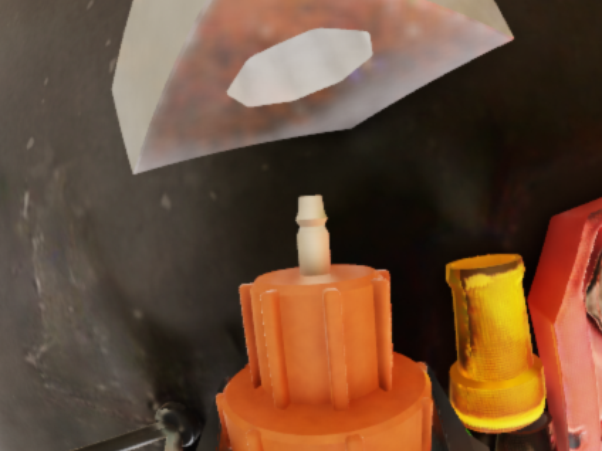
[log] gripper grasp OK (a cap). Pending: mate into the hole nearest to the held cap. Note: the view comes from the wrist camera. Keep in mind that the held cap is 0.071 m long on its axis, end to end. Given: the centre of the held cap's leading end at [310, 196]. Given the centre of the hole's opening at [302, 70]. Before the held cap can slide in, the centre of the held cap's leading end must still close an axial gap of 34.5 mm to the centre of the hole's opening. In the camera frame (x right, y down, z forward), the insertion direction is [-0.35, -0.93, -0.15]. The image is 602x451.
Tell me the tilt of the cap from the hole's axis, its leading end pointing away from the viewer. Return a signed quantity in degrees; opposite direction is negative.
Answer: -1

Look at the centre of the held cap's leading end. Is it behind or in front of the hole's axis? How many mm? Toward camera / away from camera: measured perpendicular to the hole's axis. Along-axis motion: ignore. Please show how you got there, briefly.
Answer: Leading end at [310, 196], hole at [302, 70]
Gap along the axis ≈ 34.5 mm
Pushed straight in, it lands at [267, 83]
Its miss has a component of 0.4 px toward the viewer
Scale that way ≈ 1.4 px/mm
Offset = 0.4 / 1.4 = 0.3 mm
Answer: In front, 0.3 mm
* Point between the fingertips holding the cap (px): [324, 368]
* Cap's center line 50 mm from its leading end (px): [324, 374]
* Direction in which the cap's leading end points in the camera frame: [-0.06, -0.99, -0.16]
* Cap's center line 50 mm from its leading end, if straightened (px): [374, 364]
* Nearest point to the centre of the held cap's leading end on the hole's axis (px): [346, 183]
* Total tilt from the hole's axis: 17°
